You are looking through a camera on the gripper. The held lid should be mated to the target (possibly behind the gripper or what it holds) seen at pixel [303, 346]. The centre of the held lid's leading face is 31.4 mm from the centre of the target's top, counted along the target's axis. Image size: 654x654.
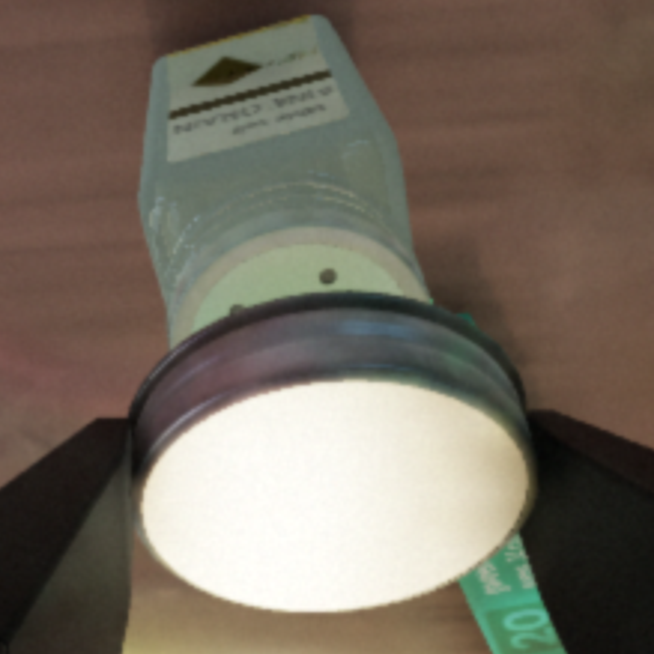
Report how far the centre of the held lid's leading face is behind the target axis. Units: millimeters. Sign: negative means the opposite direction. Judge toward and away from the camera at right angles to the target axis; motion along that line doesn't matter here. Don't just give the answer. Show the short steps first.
Leading end at (321, 436), target at (303, 346)
Gap along the axis ≈ 31.4 mm
Pushed straight on, it lands at (294, 301)
Its miss has a component of 45.2 px toward the viewer
Scale that way ≈ 5.93 px/mm
Offset = 45.2 / 5.93 = 7.6 mm
Answer: -7.6
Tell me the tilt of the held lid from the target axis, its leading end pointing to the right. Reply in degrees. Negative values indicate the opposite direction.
3
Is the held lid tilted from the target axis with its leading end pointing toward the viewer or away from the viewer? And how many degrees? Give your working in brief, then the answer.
Leading end at (321, 436)
10 mm back along its center line: (330, 507)
If it were straight, that would be at (333, 494)
The difference has a component of 14.4 px away from the viewer
At about 7.12 px/mm, that's 14.4 / 7.12 = 2.0 mm
Its tail end leans asin(2.0 / 10) = 12° that way, so its leading end points toward the viewer
Answer: Toward, 12 deg
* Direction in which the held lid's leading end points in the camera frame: [0.02, -0.71, 0.70]
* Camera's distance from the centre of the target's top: 14.0 cm
